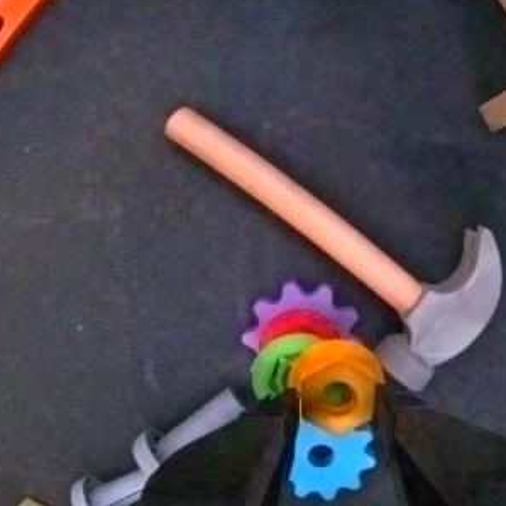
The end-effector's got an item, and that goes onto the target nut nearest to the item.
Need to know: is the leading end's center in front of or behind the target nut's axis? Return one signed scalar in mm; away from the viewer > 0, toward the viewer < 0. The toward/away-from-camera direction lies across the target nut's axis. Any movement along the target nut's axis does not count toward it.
0.9
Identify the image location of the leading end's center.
[336, 385]
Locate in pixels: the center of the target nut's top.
[299, 380]
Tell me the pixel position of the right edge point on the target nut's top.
[348, 379]
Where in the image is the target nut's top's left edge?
[251, 381]
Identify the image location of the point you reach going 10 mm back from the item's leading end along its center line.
[337, 397]
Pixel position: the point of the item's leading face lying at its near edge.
[336, 338]
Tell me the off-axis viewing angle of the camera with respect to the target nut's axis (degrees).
22
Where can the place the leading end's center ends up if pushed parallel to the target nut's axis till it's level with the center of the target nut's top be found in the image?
[335, 382]
